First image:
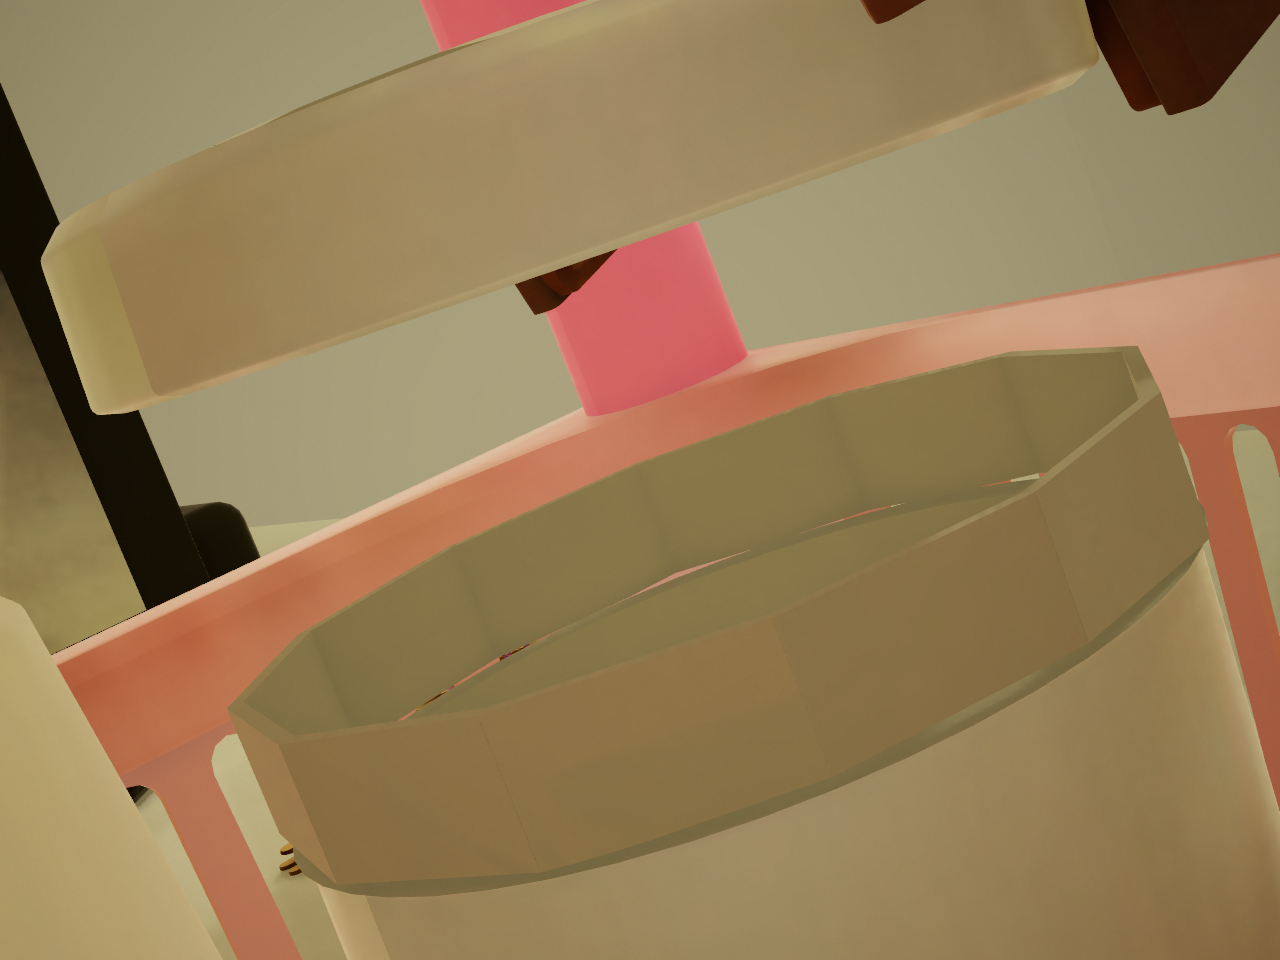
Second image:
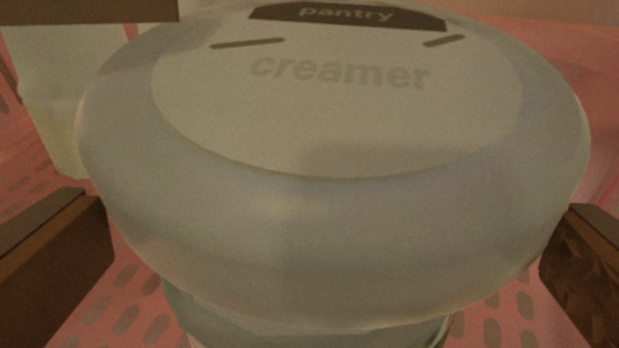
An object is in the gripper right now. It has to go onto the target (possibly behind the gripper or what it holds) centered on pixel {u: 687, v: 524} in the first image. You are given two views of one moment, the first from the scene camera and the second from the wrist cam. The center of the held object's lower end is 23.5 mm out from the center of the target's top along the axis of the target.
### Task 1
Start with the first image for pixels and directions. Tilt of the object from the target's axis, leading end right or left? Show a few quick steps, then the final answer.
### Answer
Leading end at (597, 249)
10 mm back along its center line: (558, 137)
If it were straight, that would be at (554, 139)
The difference has a component of 3.4 px right
At about 11.83 px/mm, that's 3.4 / 11.83 = 0.3 mm
Its upper end leans asin(0.3 / 10) = 2° that way, so its leading end points left
Answer: Left
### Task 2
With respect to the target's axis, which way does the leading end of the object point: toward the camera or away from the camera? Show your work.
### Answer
If it were straight, the object would be seen about 86° from end-on
It's seen about 89° from end-on
Its upper end leans 89 - 86 = 3° away from the camera, so its leading end points toward the camera
Answer: Toward
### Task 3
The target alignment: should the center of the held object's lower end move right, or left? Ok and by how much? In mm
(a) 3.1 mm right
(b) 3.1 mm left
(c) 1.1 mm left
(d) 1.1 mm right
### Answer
c
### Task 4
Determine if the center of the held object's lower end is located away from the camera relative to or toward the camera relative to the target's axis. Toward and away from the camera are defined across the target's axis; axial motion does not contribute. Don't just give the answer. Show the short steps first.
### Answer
The first image: leading end at (597, 249), target at (687, 524)
The second image: leading end at (329, 137), target at (308, 199)
Let g be the gap along the axis, d the offset away from the first image's camera, and s the offset to the right in the first image
s ≈ 1.1 mm
In the first image it looks 24.6 mm out along the axis: 0.98 g + 0.19 d = 24.6
In the second image it looks 4.5 mm across the axis (right is positive): 0.65 d - 0.76 s = 4.5
Solving: g = 23.5 mm, d = 8.2 mm
Answer: Away
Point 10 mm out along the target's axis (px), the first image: (645, 413)
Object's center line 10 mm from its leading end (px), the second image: (330, 96)
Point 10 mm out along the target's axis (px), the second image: (308, 168)
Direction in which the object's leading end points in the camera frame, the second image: [0.00, 0.75, 0.66]
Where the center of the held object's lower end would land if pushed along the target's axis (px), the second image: (327, 218)
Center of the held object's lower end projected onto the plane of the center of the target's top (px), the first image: (694, 503)
